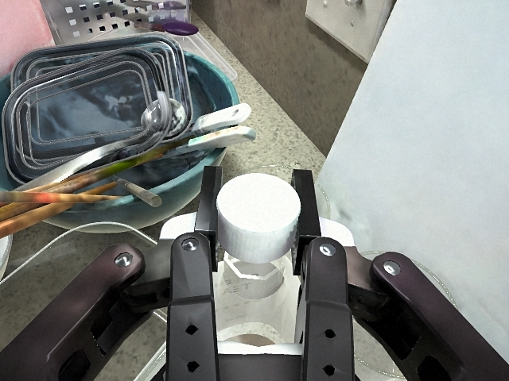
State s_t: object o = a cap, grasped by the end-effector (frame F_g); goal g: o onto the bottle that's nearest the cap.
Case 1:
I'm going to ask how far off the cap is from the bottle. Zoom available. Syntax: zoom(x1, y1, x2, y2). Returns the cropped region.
zoom(180, 160, 330, 310)
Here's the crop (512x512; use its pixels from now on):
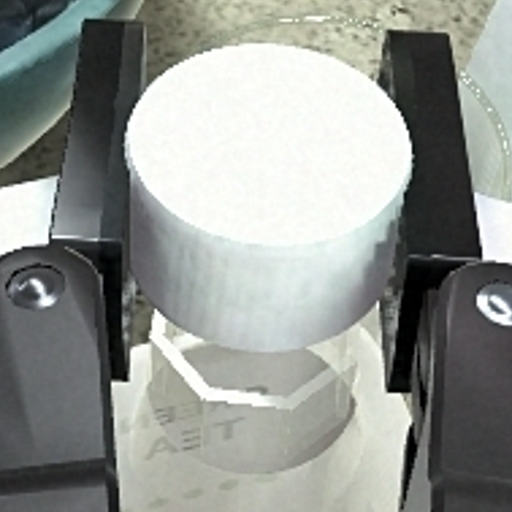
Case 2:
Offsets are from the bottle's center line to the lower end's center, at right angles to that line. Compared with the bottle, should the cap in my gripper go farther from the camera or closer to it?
It should go closer to the camera.
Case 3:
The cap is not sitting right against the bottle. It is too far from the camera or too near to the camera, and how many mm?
Too far from the camera, by 5 mm.
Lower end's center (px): [259, 241]
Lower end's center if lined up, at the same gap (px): [261, 278]
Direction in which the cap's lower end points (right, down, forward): [-0.06, 0.72, 0.69]
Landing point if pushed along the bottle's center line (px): [257, 275]
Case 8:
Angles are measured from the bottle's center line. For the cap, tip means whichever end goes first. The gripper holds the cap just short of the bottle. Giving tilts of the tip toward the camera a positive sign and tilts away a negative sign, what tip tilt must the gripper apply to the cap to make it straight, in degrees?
-5°
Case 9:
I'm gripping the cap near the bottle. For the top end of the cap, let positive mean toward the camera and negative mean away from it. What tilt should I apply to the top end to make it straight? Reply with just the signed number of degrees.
5
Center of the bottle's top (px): [258, 312]
